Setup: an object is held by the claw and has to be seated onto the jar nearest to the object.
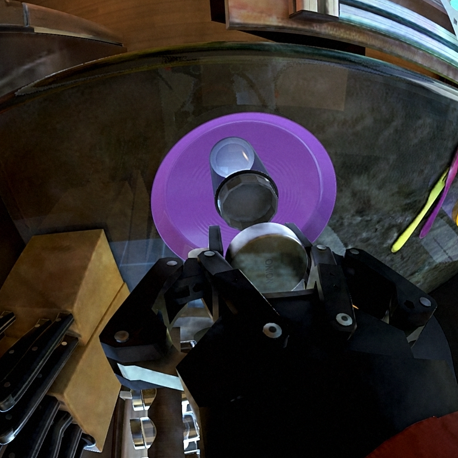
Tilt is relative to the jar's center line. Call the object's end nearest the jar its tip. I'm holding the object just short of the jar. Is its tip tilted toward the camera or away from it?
Away from the camera.

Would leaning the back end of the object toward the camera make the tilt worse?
Yes

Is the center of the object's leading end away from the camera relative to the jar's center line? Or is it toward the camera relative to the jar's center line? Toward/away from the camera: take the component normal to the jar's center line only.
Away
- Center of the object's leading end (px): (263, 258)
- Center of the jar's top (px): (249, 207)
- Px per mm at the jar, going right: 1.6
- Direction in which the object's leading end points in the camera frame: [-0.06, -0.50, 0.87]
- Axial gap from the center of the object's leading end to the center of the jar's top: 33.7 mm
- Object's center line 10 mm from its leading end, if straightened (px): (267, 271)
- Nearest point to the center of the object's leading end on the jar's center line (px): (261, 242)
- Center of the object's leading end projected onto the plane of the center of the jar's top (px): (252, 222)
